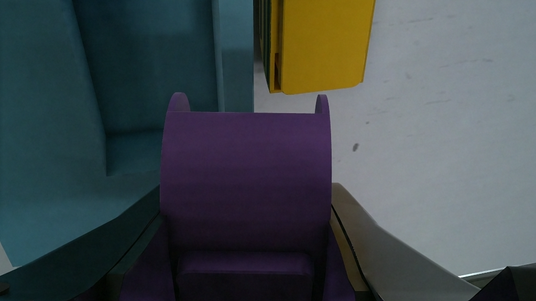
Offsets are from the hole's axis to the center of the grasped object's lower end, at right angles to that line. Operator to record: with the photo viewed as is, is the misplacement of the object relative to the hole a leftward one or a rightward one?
Rightward
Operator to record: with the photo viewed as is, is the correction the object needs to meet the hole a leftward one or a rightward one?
Leftward
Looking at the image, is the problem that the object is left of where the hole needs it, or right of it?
It's right of it.
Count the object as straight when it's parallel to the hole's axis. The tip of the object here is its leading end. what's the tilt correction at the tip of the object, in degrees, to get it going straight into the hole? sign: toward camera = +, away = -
+2°
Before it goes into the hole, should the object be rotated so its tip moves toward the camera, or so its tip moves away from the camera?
It should be rotated so its tip moves toward the camera.
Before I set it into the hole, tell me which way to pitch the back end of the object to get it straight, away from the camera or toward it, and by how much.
Away from the camera by 2°
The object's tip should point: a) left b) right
a
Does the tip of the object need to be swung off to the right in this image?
No.
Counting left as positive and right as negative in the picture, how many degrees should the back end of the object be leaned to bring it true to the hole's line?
-12°
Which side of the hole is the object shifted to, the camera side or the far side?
The far side, 13.1 mm.
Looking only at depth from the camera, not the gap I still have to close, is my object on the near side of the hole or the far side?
It's on the far side.
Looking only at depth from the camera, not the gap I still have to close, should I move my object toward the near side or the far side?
Toward the near side.
